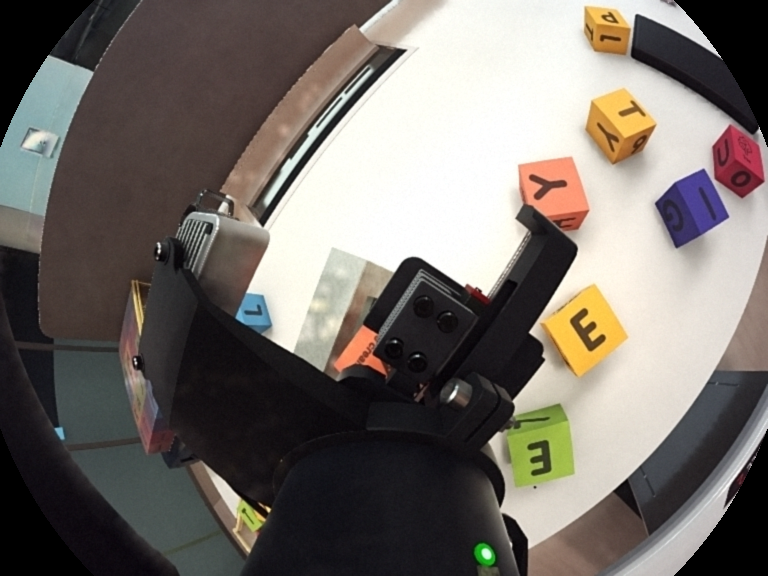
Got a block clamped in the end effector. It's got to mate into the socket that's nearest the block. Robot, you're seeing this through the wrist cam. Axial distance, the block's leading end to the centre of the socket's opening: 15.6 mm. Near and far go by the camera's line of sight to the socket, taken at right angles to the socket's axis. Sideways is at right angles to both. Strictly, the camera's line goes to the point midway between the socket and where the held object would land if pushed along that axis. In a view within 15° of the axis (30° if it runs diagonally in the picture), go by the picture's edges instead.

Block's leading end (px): (377, 337)
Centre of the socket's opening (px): (371, 331)
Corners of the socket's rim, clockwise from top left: (367, 295), (398, 302), (375, 358), (340, 364)
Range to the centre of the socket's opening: 20.8 cm
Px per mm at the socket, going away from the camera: 0.6
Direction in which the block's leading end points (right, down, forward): [-0.67, -0.54, 0.51]
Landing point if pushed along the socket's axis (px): (358, 327)
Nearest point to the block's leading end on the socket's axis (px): (389, 340)
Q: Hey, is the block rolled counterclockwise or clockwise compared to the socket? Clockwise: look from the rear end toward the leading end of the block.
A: Clockwise
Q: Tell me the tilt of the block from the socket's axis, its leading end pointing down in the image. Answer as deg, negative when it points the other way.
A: -14
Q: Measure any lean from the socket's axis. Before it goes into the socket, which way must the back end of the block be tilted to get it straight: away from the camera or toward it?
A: The back end must be tilted 2° away from the camera.
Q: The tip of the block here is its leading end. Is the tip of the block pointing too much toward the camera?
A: No
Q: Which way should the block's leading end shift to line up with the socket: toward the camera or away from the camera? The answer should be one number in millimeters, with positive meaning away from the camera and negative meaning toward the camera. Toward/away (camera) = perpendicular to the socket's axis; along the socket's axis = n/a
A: 21.1
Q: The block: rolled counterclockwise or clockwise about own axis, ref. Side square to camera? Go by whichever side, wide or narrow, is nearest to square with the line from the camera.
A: Counterclockwise
